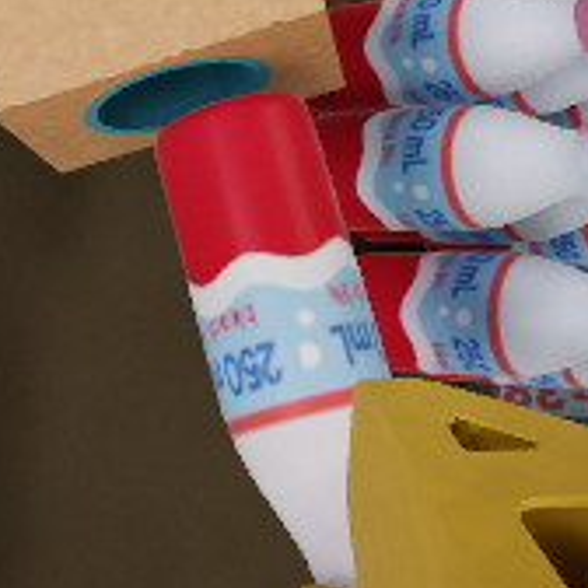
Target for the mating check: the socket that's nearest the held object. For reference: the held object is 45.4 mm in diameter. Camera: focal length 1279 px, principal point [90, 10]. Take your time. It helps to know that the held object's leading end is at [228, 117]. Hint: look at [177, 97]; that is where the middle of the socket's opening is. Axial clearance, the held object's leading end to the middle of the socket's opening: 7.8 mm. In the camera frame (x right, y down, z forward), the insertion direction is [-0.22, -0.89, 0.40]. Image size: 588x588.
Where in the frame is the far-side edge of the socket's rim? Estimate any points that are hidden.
[185, 121]
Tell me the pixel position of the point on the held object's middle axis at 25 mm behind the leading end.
[251, 201]
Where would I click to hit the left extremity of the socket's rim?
[97, 119]
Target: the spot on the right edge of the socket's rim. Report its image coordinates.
[258, 75]
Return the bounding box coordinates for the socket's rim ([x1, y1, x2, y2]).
[97, 62, 257, 129]
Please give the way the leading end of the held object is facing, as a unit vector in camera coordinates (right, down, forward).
[-0.22, -0.90, 0.38]
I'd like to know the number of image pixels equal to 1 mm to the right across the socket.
3.5
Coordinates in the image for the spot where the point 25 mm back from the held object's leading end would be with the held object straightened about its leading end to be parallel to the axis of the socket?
[252, 200]
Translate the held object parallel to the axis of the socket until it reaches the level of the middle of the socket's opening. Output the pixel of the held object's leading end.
[221, 93]
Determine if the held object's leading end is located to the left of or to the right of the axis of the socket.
right
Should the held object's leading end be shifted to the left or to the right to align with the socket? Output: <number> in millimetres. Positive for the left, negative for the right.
12.4
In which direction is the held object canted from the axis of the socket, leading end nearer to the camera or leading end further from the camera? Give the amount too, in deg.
1° nearer
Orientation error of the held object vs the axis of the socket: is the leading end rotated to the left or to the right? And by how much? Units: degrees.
0°
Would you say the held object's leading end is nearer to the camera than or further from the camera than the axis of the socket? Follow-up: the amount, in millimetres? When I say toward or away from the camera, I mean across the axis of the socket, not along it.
Hard to tell from this view: probably between 4.0 mm nearer and 10.0 mm further. I'd look again from closer, or from another side.
